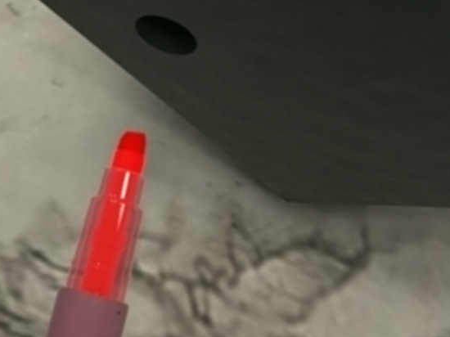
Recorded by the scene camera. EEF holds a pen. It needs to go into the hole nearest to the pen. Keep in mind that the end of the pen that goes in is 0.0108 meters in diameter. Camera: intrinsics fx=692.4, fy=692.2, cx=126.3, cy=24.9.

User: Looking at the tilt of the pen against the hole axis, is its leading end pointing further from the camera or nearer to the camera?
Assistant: Nearer
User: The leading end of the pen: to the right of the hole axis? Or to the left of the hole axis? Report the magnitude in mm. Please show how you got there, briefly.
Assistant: Leading end at (137, 128), hole at (165, 35)
Gap along the axis ≈ 18.1 mm
Pushed straight in, it lands at (175, 39)
Its miss has a component of 10.2 px to the right
Scale that way ≈ 5.73 px/mm
Offset = 10.2 / 5.73 = 1.8 mm
So: Right, 1.8 mm
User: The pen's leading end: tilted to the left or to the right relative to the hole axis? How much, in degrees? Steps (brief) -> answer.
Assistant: Leading end at (137, 128)
30 mm back along its center line: (87, 323)
If it were straight, that would be at (58, 311)
The difference has a component of 32.2 px to the right
At about 7.0 px/mm, that's 32.2 / 7.0 = 4.6 mm
Its back end leans asin(4.6 / 30) = 9° that way, so its leading end points to the left
So: Left, 9°
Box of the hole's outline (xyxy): [134, 15, 197, 54]
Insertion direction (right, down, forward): [0.38, -0.79, 0.48]
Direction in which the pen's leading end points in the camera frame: [0.25, -0.90, 0.37]
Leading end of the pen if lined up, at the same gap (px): (126, 124)
